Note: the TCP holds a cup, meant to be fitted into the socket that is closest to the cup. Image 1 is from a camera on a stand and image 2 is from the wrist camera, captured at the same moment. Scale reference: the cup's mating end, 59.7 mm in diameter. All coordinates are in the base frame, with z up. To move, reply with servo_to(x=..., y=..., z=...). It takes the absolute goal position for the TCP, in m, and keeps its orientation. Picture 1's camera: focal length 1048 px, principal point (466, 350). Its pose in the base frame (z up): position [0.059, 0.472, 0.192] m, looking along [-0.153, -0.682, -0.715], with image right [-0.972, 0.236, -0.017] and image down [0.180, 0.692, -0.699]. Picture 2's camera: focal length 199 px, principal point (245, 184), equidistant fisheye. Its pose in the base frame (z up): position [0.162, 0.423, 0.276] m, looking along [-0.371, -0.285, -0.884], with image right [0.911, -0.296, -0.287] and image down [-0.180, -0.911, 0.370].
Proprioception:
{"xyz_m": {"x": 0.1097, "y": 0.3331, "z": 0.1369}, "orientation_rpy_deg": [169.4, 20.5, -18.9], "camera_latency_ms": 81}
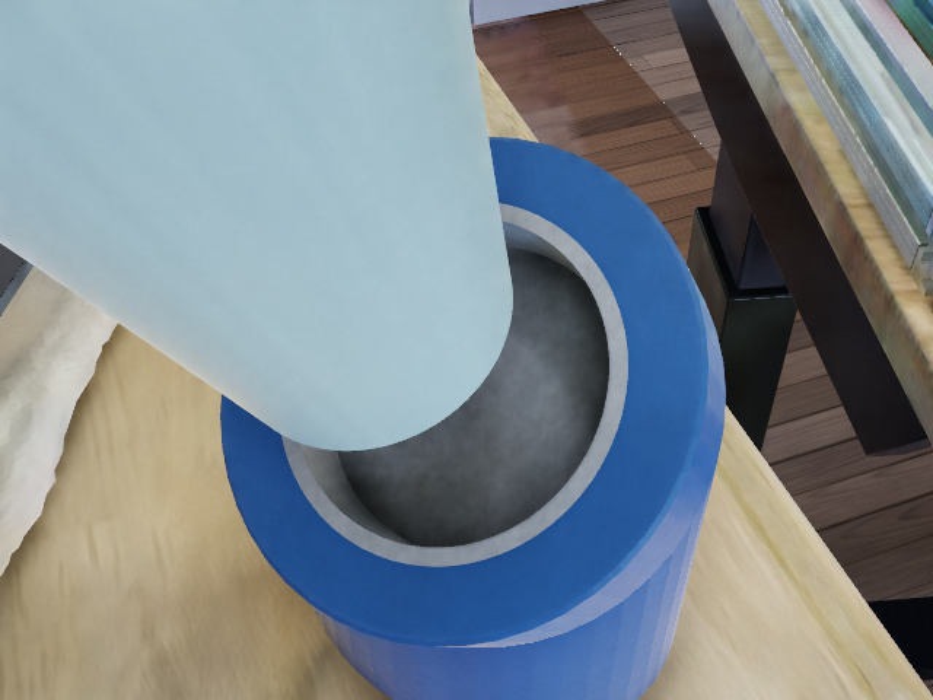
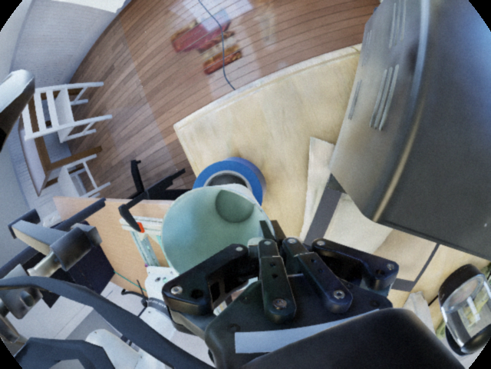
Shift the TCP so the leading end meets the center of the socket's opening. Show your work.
Now at {"x": 0.1097, "y": 0.3331, "z": 0.1369}
Move by {"x": -0.0111, "y": 0.0107, "z": -0.0072}
x: 0.1097 - 0.0111 = 0.0986
y: 0.3331 + 0.0107 = 0.3438
z: 0.1369 - 0.0072 = 0.1297
Answer: servo_to(x=0.0986, y=0.3438, z=0.1297)
